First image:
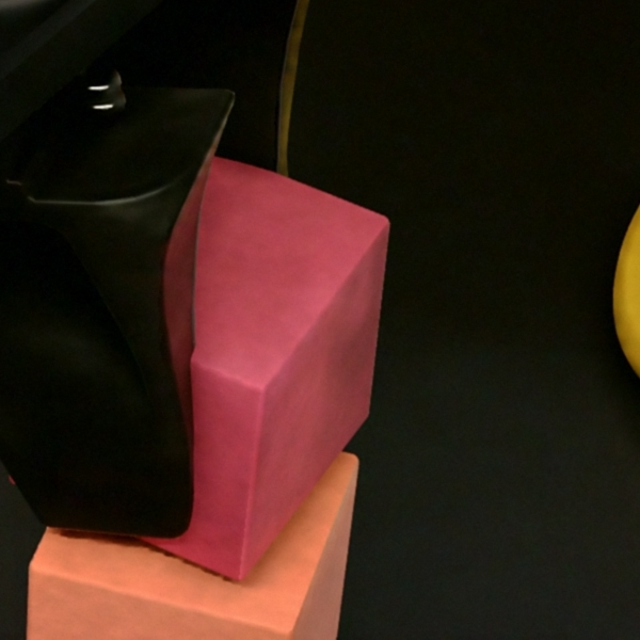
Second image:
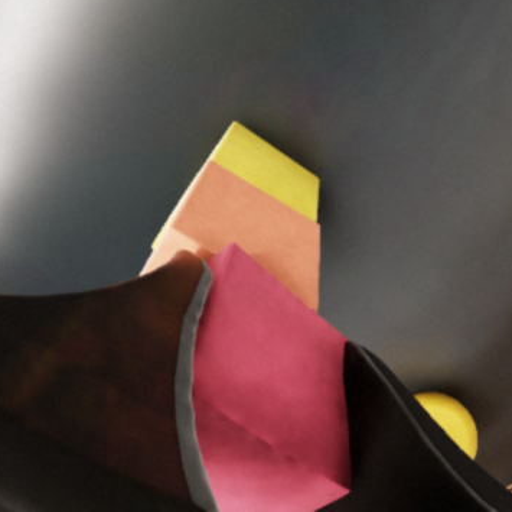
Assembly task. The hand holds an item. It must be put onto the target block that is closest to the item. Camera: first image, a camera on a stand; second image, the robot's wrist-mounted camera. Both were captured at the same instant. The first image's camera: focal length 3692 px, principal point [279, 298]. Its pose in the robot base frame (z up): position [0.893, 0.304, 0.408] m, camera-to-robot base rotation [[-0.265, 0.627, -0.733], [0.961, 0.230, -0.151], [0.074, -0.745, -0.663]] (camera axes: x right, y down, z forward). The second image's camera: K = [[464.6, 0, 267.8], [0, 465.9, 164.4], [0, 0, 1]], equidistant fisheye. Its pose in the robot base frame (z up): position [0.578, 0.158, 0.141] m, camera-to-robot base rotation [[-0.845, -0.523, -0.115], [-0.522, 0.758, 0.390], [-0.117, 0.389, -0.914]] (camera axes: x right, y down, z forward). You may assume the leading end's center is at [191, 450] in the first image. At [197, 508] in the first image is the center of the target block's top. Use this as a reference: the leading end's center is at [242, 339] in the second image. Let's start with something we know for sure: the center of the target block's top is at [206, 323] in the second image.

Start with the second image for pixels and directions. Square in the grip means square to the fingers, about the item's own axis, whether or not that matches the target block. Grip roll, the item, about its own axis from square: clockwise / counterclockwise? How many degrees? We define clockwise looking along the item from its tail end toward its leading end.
clockwise, 12 deg

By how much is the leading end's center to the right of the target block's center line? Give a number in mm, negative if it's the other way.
8.3

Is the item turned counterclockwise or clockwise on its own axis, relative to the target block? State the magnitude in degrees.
clockwise, 13 deg

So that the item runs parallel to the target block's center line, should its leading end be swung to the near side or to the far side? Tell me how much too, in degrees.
near side, 1 deg
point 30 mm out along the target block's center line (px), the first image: [212, 338]
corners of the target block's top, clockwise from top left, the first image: [107, 389], [362, 452], [293, 634], [25, 566]
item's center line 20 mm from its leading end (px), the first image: [198, 338]
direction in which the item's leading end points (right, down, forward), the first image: [-0.06, 0.74, 0.67]
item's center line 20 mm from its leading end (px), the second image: [223, 413]
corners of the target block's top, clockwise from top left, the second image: [168, 225], [321, 312], [236, 396], [109, 328]
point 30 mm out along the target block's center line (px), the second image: [168, 436]
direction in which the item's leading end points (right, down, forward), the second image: [0.12, -0.38, 0.92]
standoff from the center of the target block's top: 2.5 mm
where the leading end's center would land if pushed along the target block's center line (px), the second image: [243, 331]
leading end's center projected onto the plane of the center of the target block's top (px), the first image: [190, 463]
